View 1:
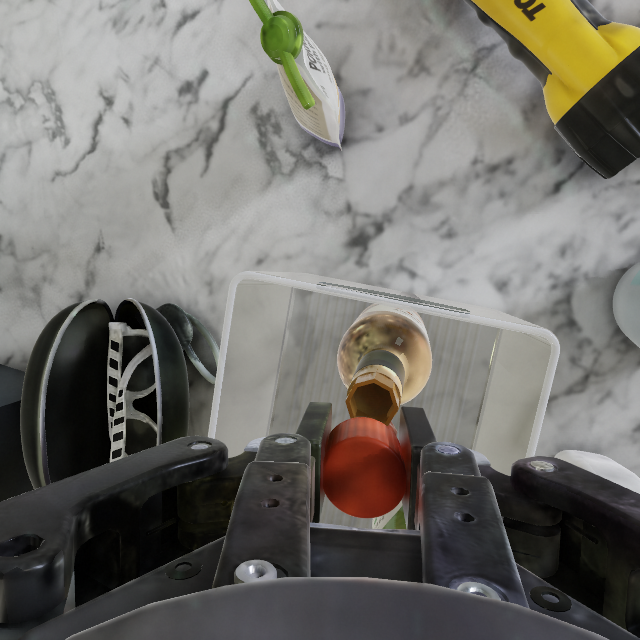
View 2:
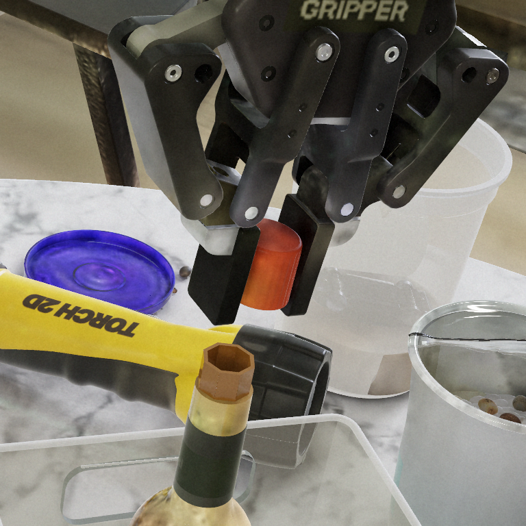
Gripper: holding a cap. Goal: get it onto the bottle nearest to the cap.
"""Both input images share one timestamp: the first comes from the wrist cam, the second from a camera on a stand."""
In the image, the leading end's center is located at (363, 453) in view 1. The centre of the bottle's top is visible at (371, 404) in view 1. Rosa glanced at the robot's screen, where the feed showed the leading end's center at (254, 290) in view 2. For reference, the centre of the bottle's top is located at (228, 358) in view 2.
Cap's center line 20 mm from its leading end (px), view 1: (364, 483)
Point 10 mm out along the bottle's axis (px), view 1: (369, 412)
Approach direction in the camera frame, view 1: [0.17, -0.11, 0.98]
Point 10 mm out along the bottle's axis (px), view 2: (233, 334)
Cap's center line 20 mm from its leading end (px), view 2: (271, 240)
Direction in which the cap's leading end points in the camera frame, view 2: [-0.28, 0.83, 0.49]
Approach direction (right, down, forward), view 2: [-0.18, 0.83, 0.52]
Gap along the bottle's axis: 32 mm
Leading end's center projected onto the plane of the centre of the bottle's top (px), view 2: (237, 368)
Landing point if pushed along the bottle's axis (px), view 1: (371, 421)

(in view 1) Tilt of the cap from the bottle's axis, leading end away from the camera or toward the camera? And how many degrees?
0°

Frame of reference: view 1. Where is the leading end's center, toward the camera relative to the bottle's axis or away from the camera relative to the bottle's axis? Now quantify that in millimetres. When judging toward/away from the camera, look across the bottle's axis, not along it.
Away, 6 mm

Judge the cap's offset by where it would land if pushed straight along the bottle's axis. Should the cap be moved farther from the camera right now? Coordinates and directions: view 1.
No

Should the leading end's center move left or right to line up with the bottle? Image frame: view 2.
Left

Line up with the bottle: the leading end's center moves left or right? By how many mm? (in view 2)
Left, 4 mm
